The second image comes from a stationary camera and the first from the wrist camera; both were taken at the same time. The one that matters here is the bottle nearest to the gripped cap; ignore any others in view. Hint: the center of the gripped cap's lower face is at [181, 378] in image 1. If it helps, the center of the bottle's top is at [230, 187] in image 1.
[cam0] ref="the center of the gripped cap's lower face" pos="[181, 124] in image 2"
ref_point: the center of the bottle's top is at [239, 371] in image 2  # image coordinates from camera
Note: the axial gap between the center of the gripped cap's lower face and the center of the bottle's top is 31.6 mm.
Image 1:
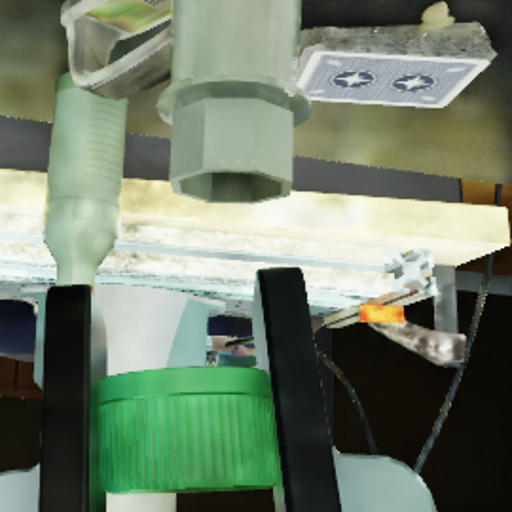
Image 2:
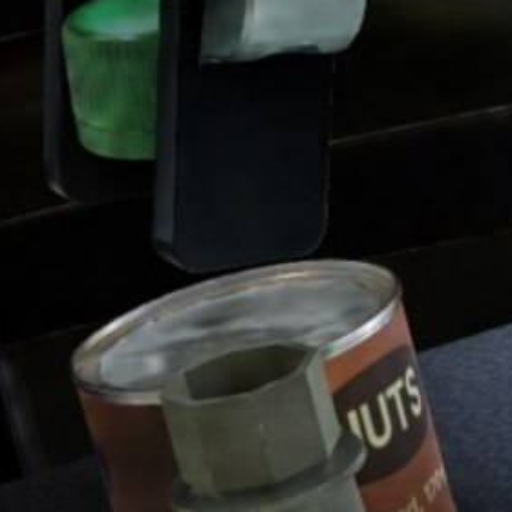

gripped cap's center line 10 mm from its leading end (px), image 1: [187, 448]
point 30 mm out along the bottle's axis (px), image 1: [225, 372]
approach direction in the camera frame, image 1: [0.08, -0.95, 0.30]
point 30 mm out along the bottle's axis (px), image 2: [179, 152]
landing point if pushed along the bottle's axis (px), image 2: [243, 351]
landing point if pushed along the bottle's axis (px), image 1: [190, 178]
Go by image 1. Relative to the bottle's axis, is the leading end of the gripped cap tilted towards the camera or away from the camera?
away
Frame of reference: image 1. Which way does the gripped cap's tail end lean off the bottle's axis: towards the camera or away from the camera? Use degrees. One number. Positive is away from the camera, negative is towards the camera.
-4
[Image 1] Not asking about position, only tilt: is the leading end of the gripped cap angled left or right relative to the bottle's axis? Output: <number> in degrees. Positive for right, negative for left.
-7
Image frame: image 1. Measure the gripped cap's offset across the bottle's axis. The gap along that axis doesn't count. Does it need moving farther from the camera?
Yes.
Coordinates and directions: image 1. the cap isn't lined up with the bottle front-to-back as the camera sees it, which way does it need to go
back, away from the camera
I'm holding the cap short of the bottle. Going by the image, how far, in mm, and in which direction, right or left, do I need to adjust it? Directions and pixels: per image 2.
1.2 mm, left
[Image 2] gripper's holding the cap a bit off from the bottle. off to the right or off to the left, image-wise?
to the right
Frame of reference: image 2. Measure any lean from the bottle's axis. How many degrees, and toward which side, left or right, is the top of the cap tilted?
6 degrees, right
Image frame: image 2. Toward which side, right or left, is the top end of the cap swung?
right
